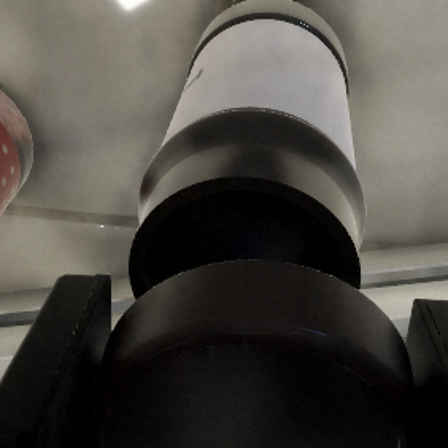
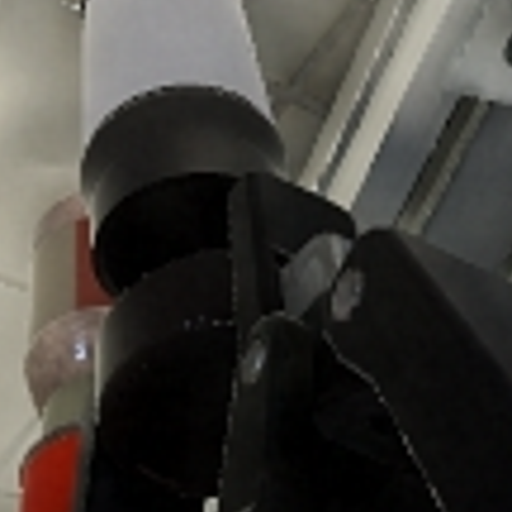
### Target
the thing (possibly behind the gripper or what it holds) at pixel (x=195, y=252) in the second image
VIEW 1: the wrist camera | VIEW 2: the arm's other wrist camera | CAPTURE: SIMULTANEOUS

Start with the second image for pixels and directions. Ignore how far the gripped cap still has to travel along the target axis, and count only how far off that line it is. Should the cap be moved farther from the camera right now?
Yes

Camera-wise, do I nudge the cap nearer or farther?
farther

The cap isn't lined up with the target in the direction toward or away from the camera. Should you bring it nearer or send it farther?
Farther

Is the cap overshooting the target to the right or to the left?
right

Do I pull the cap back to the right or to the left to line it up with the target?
left
